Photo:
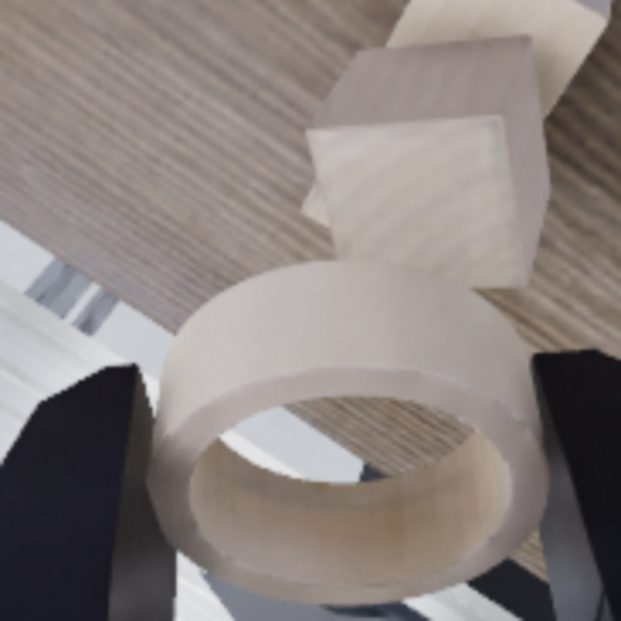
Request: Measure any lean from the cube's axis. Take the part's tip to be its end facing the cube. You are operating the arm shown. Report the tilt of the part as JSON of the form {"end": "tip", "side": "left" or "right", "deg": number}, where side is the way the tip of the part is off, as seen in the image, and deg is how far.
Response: {"end": "tip", "side": "left", "deg": 18}
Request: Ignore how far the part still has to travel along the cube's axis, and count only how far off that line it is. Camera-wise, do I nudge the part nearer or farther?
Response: farther
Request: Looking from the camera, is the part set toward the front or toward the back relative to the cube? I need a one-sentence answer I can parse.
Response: It is set toward the front.
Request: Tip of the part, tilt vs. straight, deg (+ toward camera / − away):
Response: 3°
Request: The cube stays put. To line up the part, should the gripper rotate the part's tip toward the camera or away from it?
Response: Rotate the tip 3° away from the camera.
